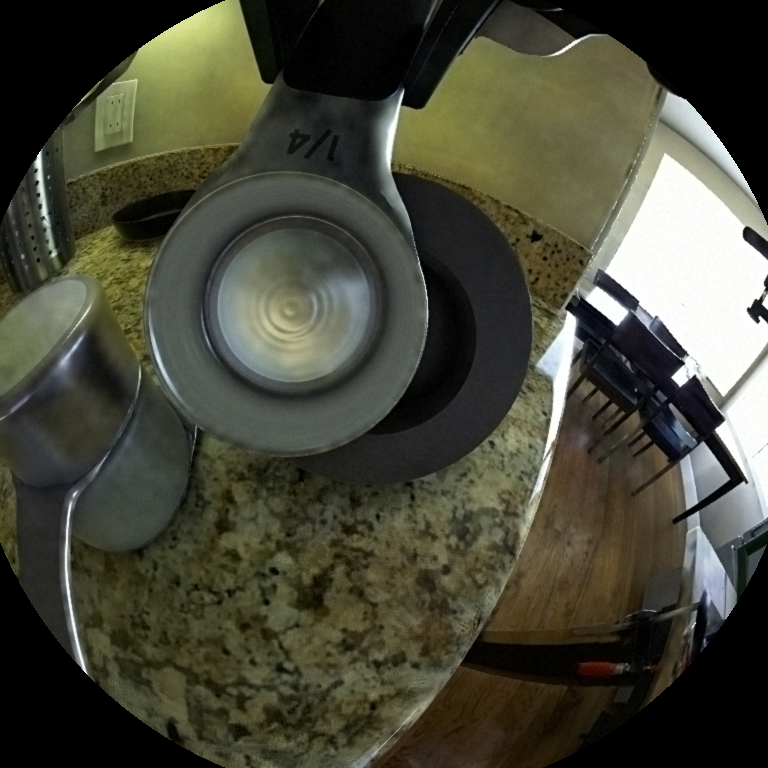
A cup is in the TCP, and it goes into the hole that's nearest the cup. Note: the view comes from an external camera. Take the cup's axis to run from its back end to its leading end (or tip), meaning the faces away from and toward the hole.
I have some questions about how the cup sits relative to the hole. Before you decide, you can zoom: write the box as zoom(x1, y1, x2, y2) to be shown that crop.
zoom(120, 70, 590, 540)
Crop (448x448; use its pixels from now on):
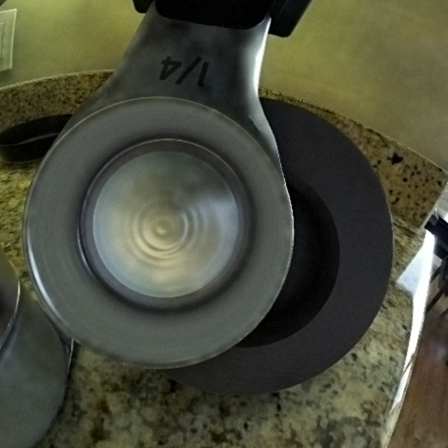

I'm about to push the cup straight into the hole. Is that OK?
Not yet. Tilt the cup's back end 5.0° left and 3.8° up in the image, pivoting on its leading end. Move the cup 24.2 mm right and 12.4 mm down in the image. Then guide it straight in.
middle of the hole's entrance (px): [247, 260]
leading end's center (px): [163, 226]
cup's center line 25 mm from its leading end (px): [145, 244]
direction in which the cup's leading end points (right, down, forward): [-0.16, -0.39, 0.91]
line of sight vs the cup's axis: 11.5°
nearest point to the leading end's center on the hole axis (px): [248, 266]
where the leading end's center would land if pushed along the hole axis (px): [169, 224]
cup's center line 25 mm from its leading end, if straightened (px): [134, 236]
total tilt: 6.3°
